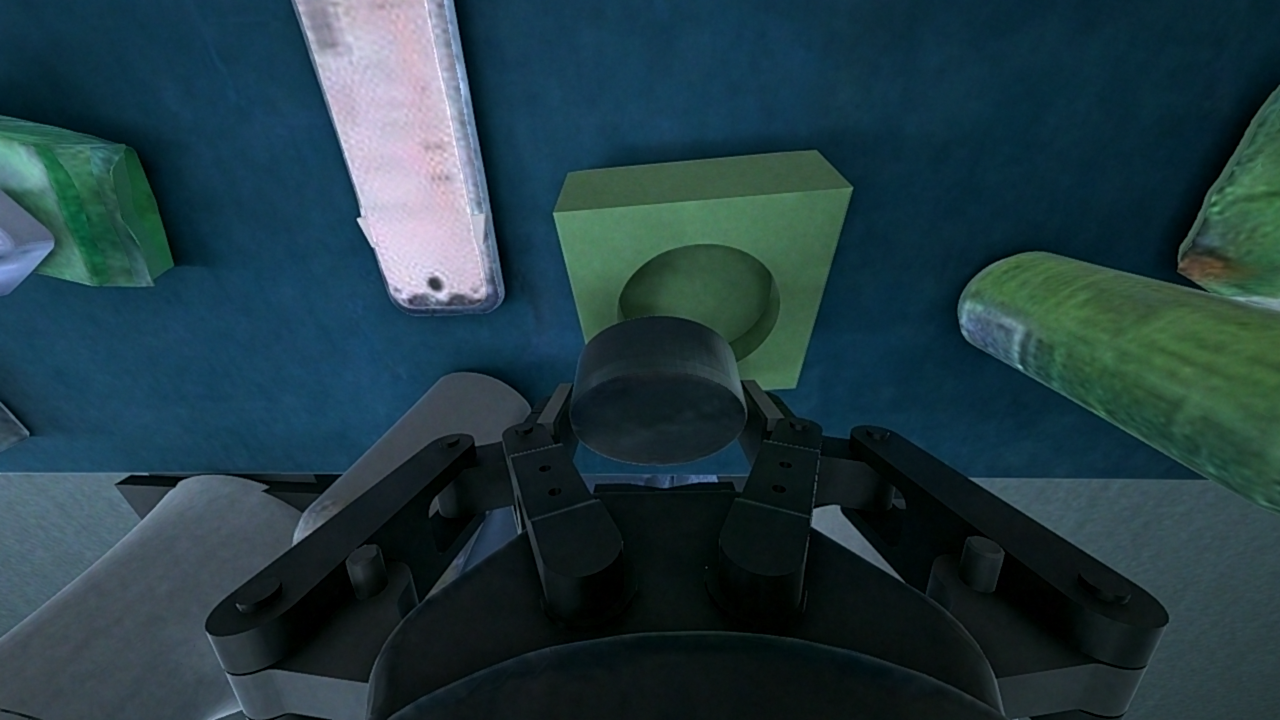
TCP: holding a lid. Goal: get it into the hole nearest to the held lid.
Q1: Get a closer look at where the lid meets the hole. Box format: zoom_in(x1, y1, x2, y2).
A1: zoom_in(430, 140, 880, 590)
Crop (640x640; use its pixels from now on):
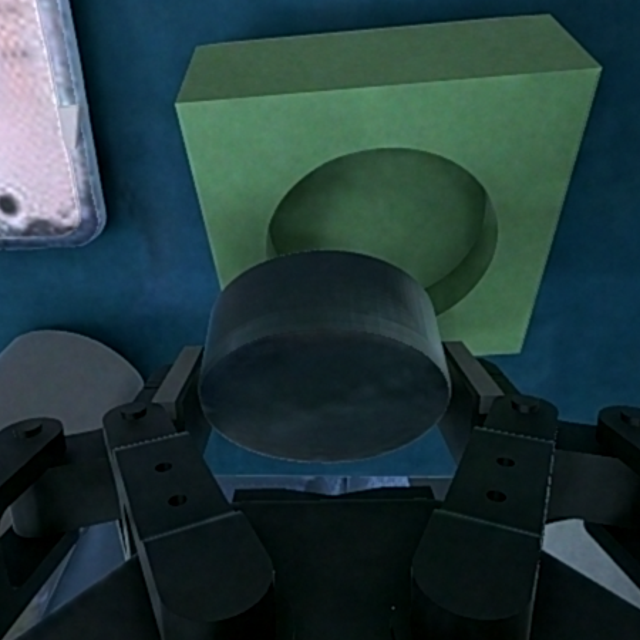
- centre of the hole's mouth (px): (380, 252)
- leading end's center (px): (322, 331)
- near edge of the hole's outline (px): (375, 147)
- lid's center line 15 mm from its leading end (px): (323, 377)
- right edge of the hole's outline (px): (498, 240)
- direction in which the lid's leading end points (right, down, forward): [0.00, -0.75, 0.66]
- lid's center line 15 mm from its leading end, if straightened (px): (323, 374)
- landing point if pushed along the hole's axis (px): (320, 275)
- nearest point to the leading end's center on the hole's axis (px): (389, 308)

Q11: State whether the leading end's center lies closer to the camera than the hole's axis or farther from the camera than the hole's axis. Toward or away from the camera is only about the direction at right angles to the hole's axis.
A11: farther

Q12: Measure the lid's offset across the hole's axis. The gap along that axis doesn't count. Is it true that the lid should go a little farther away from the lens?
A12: No

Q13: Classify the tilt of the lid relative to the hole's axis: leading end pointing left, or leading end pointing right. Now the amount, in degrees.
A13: 0°

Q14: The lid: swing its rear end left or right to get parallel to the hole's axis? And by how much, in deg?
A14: 0°

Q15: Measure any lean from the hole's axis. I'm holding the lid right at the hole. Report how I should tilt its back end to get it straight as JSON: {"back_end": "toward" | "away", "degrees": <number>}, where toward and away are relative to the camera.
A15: {"back_end": "toward", "degrees": 4}

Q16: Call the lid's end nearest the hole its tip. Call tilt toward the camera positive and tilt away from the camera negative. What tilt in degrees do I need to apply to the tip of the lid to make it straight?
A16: -4°
